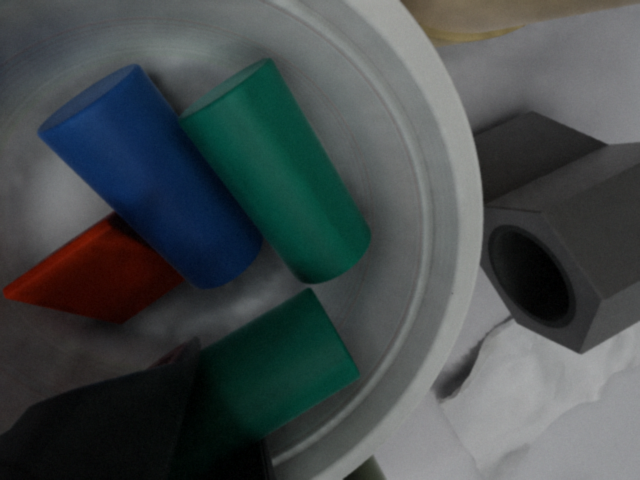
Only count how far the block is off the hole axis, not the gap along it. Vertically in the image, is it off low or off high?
High
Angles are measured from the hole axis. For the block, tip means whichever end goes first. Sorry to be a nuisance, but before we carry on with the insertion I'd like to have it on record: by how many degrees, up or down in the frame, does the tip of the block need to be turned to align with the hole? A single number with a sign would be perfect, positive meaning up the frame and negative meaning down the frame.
-4°
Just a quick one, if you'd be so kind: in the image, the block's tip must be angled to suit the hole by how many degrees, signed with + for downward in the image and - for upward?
+4°
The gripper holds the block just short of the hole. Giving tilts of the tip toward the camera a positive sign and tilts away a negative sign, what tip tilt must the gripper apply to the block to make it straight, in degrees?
-5°
